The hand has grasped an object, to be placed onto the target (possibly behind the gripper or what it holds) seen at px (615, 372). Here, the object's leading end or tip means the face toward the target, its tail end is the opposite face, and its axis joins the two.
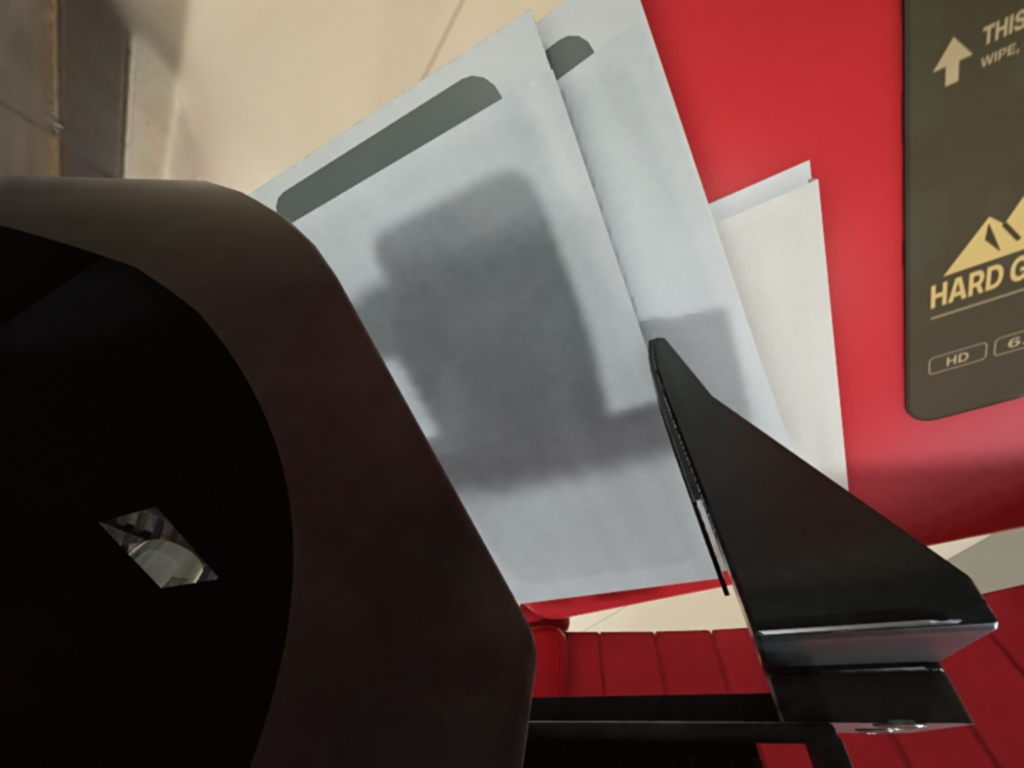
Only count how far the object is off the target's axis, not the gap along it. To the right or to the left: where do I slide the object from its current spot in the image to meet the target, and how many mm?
To the right, 30.9 mm

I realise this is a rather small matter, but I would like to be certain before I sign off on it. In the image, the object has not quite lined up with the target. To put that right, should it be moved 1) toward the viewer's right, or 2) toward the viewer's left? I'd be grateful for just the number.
1

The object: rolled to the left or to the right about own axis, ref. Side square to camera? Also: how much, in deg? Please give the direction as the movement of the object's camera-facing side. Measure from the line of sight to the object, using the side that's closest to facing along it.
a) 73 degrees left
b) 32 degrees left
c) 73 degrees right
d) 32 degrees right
b

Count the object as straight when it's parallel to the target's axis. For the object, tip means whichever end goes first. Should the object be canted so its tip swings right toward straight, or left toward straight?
Left

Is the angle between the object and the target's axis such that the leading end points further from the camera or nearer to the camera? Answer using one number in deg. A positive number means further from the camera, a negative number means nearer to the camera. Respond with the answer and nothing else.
-1

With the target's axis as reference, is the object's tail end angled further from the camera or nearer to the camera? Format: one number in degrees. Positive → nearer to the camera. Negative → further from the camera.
-1

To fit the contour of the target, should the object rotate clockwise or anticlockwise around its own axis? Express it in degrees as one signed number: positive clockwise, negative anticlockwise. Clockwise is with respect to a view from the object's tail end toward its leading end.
-6

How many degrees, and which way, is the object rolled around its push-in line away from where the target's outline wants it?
6° clockwise.

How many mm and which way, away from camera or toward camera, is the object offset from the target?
5.3 mm away from the camera.

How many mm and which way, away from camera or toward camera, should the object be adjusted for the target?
5.3 mm toward the camera.

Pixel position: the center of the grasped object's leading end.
[524, 426]

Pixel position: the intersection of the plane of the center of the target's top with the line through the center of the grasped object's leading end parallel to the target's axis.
[526, 394]
